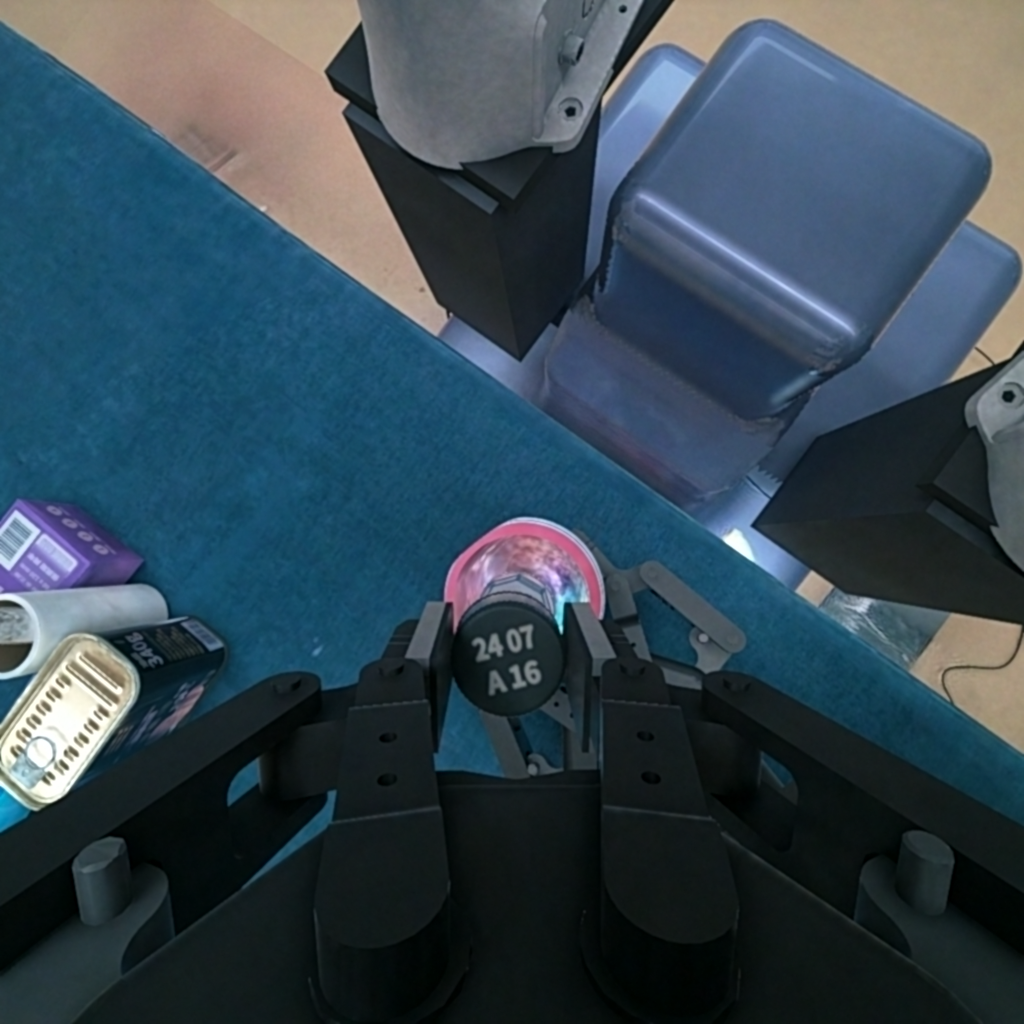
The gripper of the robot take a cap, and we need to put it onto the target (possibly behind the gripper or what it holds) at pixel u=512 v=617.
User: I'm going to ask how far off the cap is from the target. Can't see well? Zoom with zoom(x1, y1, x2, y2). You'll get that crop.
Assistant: zoom(400, 550, 590, 740)
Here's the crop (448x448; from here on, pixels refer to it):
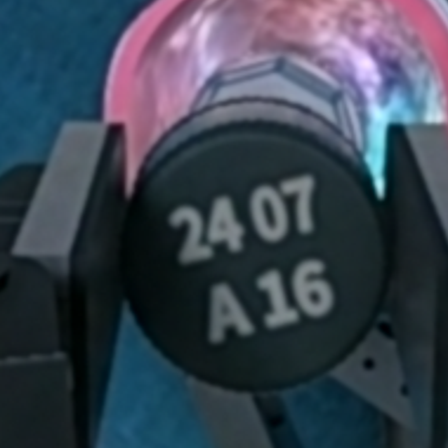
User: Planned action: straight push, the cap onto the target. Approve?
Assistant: Not yet. Tilt the cap's back end 6° left and 3° up in the image, pivoting on its leading end. Move the cap 0.6 cm up in the image. Then guide it straight on.
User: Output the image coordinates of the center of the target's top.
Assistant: [264, 158]
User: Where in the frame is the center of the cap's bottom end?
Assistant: [254, 220]
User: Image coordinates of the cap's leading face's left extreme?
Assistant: [126, 221]
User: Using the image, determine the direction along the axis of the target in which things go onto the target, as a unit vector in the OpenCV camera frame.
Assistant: [0.08, 0.06, 1.00]
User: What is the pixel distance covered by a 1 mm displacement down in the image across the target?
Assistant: 7.5
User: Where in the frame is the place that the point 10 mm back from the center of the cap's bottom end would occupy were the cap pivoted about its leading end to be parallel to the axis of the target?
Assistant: [246, 236]
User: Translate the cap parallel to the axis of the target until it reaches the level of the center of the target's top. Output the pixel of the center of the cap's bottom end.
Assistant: [264, 199]
